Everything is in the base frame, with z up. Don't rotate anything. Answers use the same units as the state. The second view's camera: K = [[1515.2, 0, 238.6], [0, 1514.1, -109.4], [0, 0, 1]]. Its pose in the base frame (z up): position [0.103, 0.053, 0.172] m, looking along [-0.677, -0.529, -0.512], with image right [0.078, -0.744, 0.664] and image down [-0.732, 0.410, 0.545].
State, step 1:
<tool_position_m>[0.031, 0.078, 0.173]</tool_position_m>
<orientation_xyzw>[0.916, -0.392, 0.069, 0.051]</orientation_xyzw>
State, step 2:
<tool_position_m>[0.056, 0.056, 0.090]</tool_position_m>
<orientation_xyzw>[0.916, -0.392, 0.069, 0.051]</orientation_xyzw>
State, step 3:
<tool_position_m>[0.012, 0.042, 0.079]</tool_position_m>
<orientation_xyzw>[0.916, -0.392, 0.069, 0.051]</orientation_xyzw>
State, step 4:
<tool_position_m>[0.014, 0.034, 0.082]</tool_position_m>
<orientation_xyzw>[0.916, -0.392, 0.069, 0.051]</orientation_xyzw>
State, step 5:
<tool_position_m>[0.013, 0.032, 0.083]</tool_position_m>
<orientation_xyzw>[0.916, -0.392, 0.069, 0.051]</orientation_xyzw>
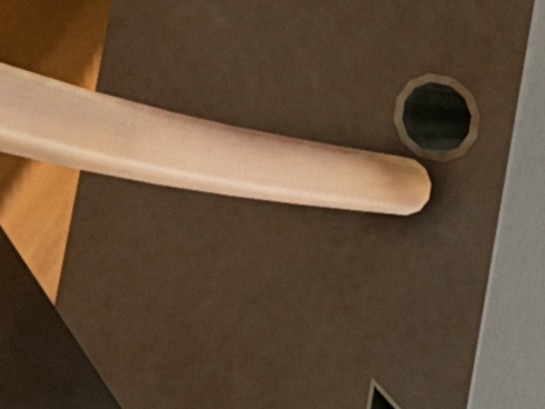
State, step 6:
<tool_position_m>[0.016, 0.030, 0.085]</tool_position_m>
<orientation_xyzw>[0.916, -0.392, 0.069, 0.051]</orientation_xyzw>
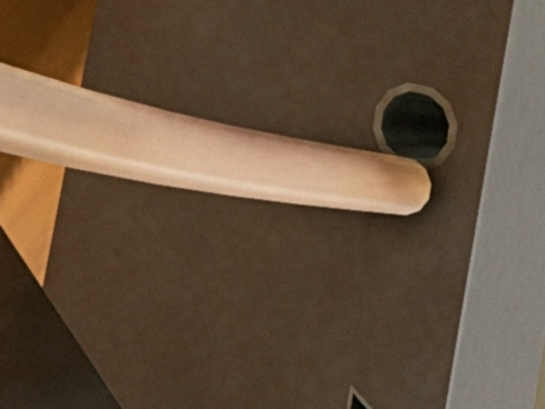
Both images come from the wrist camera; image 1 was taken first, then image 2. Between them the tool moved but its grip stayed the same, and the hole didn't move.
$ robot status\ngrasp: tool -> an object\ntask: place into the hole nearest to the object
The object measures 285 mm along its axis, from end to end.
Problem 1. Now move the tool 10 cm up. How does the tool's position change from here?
[0.000, 0.000, 0.100]
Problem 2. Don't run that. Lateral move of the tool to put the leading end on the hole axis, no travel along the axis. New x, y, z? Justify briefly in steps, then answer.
Now at [0.016, 0.030, 0.085]
Move by [0.005, -0.005, -0.006]
x: 0.016 + 0.005 = 0.021
y: 0.030 - 0.005 = 0.025
z: 0.085 - 0.006 = 0.079
Answer: [0.021, 0.025, 0.079]
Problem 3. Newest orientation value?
[0.916, -0.392, 0.069, 0.051]
